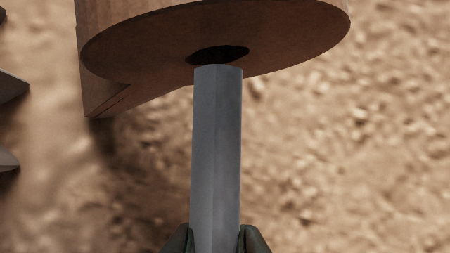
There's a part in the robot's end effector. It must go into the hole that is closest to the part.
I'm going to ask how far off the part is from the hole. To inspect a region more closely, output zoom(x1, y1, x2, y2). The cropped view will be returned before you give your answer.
zoom(80, 0, 310, 230)
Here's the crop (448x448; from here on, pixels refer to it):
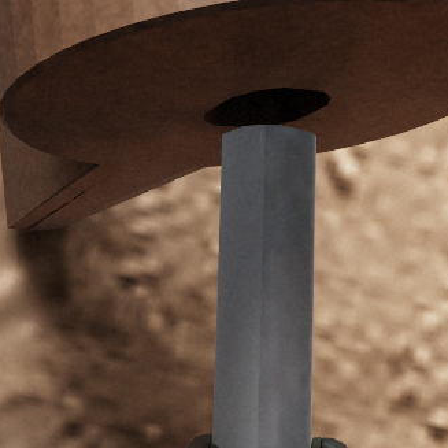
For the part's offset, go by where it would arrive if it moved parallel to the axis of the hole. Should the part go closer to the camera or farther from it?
Closer
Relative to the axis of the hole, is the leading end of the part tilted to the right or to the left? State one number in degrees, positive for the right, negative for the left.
+9
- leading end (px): (269, 137)
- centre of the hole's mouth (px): (267, 109)
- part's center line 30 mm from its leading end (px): (263, 368)
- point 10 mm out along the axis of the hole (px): (277, 186)
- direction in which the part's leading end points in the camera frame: [0.02, -0.99, 0.11]
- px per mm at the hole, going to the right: 7.8
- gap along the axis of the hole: 2.8 mm
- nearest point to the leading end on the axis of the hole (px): (269, 131)
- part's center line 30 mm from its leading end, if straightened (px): (299, 365)
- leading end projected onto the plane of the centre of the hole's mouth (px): (266, 116)
